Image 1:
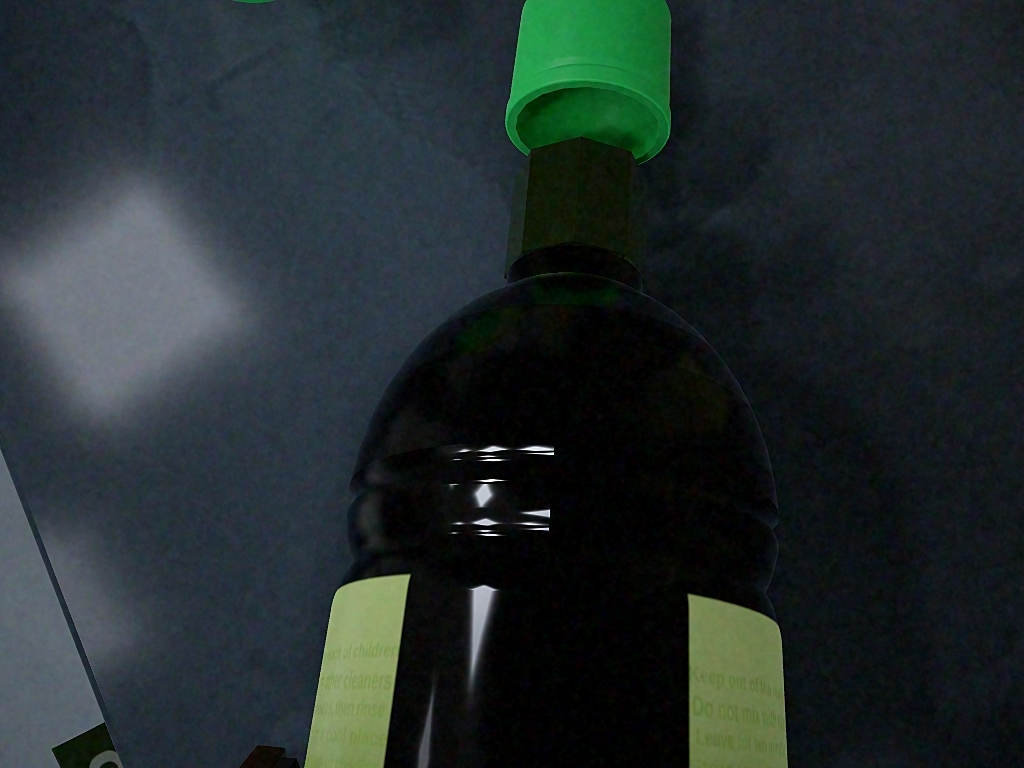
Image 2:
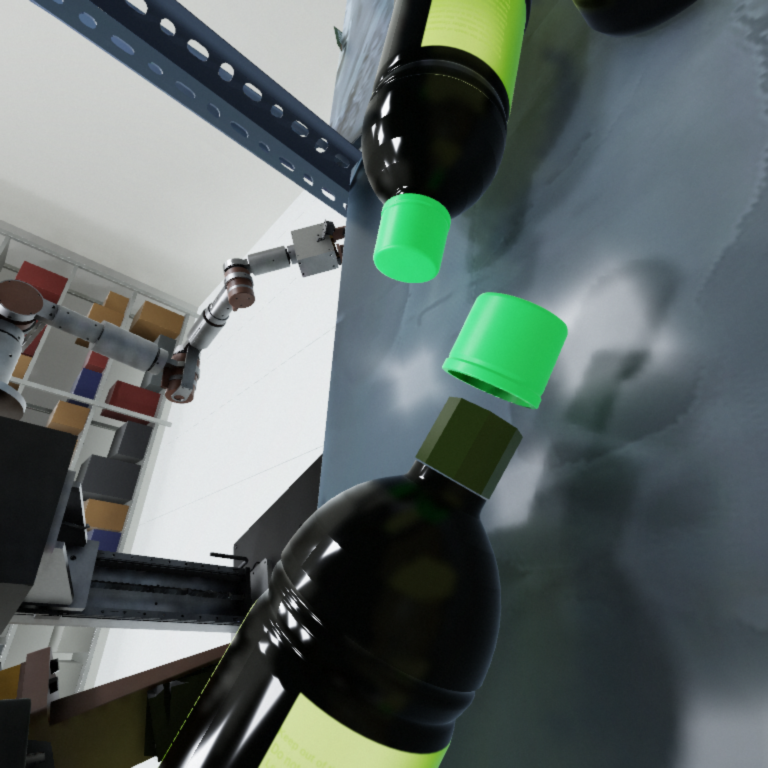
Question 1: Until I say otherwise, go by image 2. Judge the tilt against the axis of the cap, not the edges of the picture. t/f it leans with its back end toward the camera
true
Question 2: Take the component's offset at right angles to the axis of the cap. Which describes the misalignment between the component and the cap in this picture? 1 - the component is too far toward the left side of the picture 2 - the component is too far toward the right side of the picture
2
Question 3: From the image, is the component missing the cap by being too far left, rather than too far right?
No
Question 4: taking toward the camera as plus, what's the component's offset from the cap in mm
-3.8 mm
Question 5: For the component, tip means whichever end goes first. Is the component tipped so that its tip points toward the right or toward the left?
Its tip points toward the right.
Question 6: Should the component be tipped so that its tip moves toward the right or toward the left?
Its tip should move toward the left.
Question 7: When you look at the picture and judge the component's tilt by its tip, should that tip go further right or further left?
The tip should go further left.
